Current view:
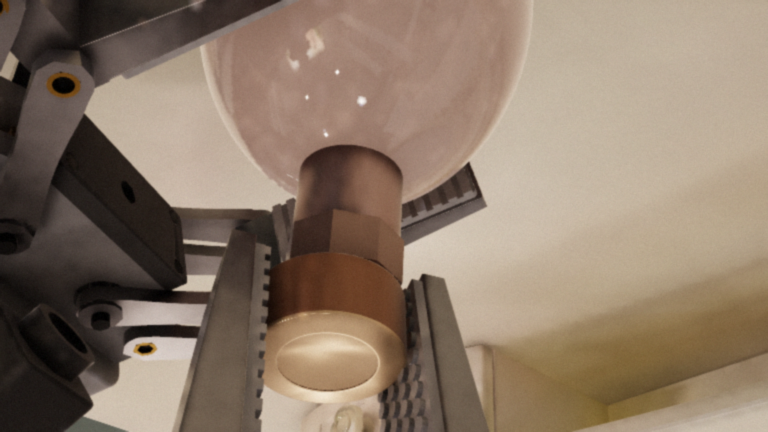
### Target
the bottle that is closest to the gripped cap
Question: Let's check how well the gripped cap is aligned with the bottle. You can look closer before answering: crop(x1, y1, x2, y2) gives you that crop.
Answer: crop(190, 192, 430, 432)
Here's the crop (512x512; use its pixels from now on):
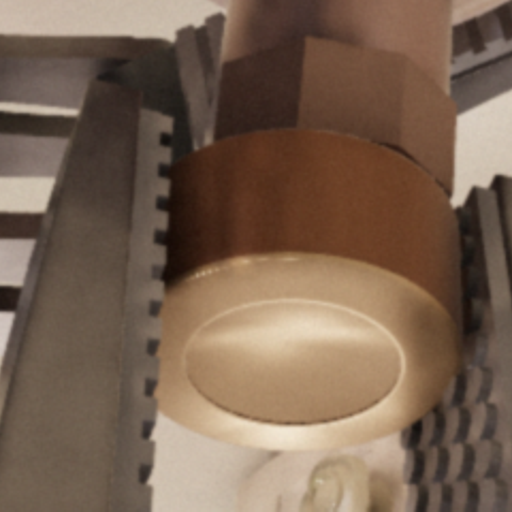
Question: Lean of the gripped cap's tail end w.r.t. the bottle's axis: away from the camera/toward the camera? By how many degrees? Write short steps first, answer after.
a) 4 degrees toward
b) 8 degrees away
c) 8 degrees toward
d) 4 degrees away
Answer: If it were straight, the gripped cap would be seen about 60° from end-on
It's seen about 52° from end-on
Its tail end leans 60 - 52 = 8° toward the camera, so its leading end points away from the camera
Answer: c
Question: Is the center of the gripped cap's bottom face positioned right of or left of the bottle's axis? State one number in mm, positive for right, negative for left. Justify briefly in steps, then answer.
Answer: Leading end at (297, 231), bottle at (322, 200)
Gap along the axis ≈ 3.4 mm
Pushed straight on, it lands at (301, 198)
Its miss has a component of 21.1 px left
Scale that way ≈ 10.93 px/mm
Offset = 21.1 / 10.93 = 1.9 mm
Answer: -1.9
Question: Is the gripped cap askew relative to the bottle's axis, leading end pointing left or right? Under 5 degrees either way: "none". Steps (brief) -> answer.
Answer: Leading end at (297, 231)
10 mm back along its center line: (294, 321)
If it were straight, that would be at (288, 330)
The difference has a component of 5.5 px right
At about 11.48 px/mm, that's 5.5 / 11.48 = 0.5 mm
Its tail end leans asin(0.5 / 10) = 3° that way, so its leading end points left
Answer: none
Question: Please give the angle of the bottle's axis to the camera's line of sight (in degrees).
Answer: 59
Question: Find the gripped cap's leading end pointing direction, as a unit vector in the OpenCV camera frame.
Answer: [-0.01, -0.72, 0.69]
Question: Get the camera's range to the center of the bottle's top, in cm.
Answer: 17.5 cm
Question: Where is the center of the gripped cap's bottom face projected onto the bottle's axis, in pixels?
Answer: (319, 232)
